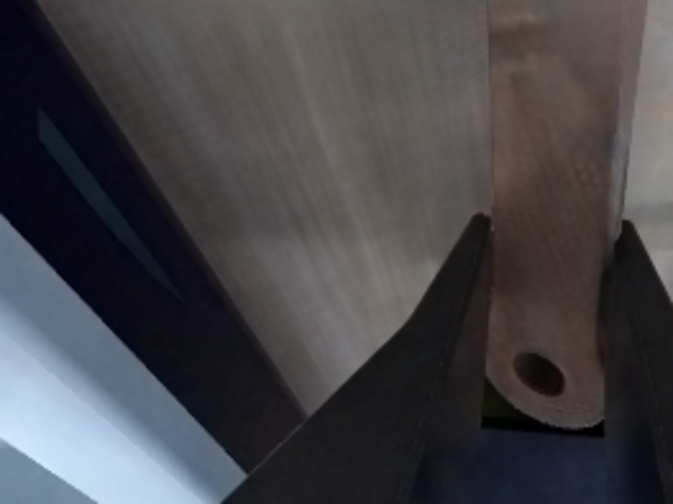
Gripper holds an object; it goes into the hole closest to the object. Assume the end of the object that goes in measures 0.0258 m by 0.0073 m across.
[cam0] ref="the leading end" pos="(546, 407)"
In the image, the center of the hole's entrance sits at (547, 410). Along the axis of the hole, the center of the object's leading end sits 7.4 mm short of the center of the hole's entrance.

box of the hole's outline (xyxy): [473, 382, 619, 439]
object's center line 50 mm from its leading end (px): (558, 185)
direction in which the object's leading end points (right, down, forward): [0.02, 0.78, 0.63]
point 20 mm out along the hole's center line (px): (550, 360)
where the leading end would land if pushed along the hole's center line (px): (545, 423)
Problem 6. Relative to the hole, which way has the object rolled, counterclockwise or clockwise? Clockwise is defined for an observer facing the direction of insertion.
clockwise
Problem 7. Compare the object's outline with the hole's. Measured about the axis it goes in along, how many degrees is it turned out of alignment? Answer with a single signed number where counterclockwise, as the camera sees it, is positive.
-23 degrees
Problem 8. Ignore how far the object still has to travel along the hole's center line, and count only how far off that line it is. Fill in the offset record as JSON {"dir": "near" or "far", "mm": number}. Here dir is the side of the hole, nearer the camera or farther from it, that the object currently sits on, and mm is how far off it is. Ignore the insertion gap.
{"dir": "near", "mm": 3}
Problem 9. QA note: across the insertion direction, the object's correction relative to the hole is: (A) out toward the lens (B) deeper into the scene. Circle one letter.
B
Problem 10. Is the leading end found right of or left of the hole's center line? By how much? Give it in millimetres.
0 mm
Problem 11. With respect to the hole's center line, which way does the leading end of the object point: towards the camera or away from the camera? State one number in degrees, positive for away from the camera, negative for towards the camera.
-12
